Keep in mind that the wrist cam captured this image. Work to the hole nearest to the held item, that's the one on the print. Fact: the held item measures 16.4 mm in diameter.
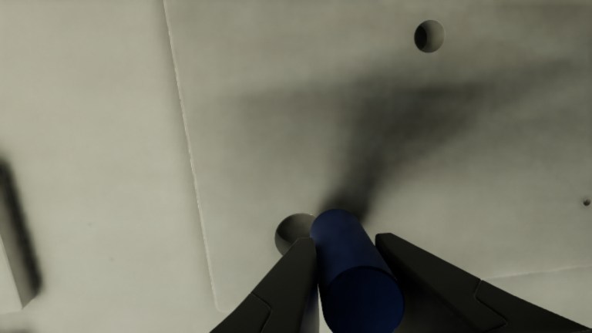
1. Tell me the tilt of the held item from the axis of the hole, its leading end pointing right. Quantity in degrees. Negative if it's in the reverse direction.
1
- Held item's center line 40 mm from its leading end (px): (356, 287)
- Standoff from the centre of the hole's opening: 4.7 mm
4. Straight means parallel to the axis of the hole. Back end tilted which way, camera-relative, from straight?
Toward the camera.
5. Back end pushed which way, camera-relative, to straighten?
Away from the camera.
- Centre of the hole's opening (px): (301, 237)
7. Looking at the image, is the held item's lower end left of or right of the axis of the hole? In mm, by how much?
Right, 11.0 mm
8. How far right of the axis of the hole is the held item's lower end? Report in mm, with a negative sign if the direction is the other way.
11.0
